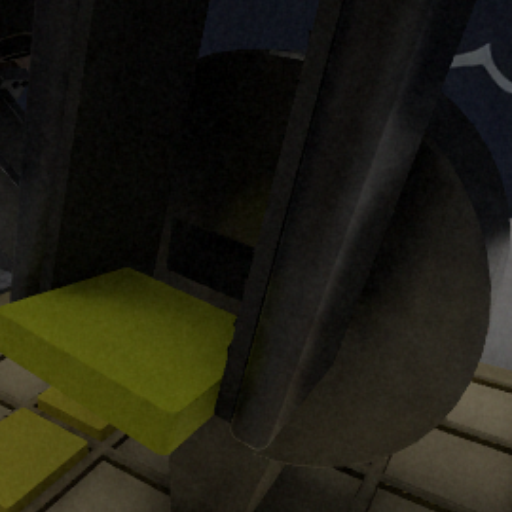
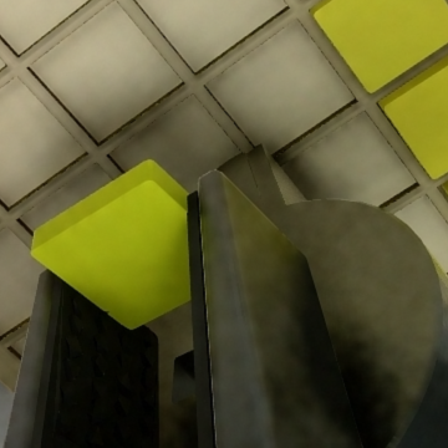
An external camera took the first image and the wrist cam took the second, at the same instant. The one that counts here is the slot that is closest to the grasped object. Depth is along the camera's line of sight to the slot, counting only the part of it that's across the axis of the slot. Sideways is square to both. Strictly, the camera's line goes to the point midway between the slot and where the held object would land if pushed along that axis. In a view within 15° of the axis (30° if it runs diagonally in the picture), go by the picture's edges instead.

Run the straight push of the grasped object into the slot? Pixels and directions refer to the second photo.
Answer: Not yet. Swing the grasped object's back end 6 deg to the right and 7 deg away from the viewer, pivoting on its leading end. Then push it straight in.
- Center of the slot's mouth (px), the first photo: [243, 273]
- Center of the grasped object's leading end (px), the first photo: [192, 312]
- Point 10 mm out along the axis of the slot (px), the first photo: [211, 295]
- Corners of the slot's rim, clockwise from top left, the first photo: [172, 217], [338, 279], [323, 337], [166, 268]
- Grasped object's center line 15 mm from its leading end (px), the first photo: [129, 345]
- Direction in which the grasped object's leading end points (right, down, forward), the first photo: [0.53, -0.11, 0.84]
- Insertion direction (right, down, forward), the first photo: [0.57, -0.25, 0.78]
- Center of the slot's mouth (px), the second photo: [243, 348]
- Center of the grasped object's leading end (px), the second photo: [187, 290]
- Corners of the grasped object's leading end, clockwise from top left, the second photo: [130, 308], [247, 246], [250, 270], [130, 332]
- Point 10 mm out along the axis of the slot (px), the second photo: [209, 312]
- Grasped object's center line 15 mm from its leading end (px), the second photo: [129, 241]
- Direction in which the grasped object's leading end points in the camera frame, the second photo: [0.65, 0.63, 0.43]
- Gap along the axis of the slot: 16 mm
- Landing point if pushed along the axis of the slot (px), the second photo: [240, 348]
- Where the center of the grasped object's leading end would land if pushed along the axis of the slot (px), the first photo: [245, 276]
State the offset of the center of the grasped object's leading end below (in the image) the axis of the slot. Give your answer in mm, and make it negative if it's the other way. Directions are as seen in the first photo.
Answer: 1
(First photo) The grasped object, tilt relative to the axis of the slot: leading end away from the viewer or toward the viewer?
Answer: Away
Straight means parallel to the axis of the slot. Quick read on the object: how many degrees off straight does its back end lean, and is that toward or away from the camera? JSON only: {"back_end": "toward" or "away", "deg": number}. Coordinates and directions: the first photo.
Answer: {"back_end": "toward", "deg": 8}
